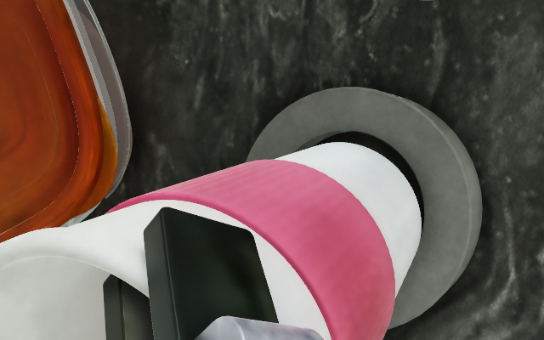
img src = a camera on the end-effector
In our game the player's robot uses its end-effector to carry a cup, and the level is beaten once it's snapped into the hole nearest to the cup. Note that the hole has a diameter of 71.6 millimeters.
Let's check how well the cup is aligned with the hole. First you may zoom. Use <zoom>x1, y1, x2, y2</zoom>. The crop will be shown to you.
<zoom>200, 10, 530, 340</zoom>
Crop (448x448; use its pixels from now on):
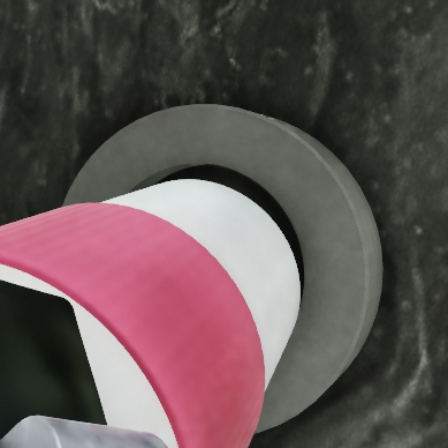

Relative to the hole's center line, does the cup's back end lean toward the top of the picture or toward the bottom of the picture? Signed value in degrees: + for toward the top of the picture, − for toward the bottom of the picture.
-11

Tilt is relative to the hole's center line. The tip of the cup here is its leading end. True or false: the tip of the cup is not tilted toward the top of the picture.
False

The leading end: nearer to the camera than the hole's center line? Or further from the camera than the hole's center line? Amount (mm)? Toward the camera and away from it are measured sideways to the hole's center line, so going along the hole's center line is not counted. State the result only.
nearer, 1.9 mm

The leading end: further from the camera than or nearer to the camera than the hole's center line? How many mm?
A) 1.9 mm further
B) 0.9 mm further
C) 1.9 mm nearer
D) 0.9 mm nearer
C
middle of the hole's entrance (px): (195, 271)
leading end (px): (195, 282)
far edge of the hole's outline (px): (102, 296)
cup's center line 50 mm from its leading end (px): (133, 336)
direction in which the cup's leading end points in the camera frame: [0.44, -0.22, 0.87]
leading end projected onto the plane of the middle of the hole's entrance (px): (203, 279)
